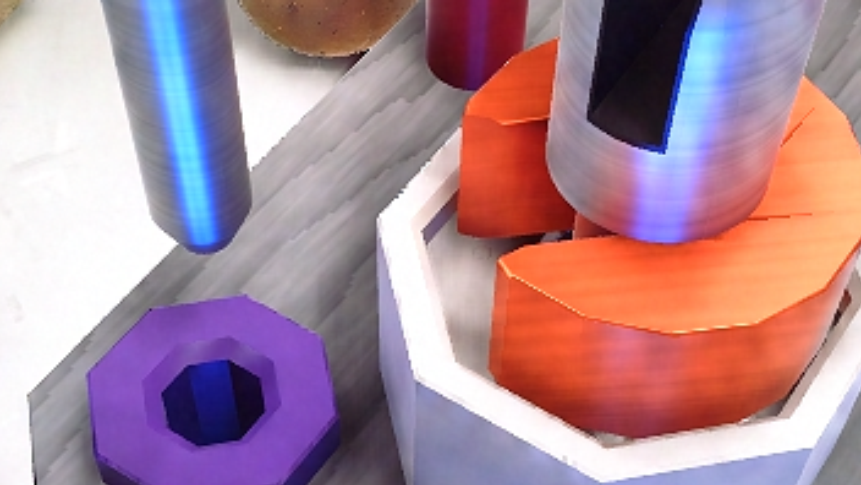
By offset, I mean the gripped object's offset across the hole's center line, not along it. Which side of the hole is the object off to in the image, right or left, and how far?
Right, 1.7 mm
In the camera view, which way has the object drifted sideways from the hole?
To the right
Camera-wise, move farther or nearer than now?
Nearer
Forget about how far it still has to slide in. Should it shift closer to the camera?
Yes
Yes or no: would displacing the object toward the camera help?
Yes
